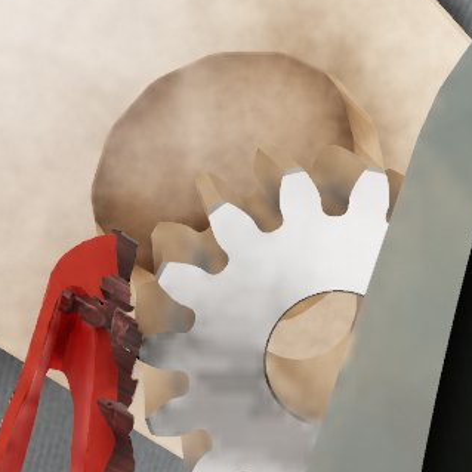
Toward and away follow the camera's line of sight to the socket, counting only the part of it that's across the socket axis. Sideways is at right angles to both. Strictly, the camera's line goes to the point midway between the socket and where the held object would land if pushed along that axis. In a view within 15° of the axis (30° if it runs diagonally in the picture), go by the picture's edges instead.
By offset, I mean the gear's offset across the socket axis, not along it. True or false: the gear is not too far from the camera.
False
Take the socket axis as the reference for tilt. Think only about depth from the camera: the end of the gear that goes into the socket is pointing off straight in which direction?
Away from the camera
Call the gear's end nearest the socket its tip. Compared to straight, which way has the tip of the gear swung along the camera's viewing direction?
Away from the camera
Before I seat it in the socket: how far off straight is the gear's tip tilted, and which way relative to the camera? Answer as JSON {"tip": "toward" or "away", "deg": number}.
{"tip": "away", "deg": 15}
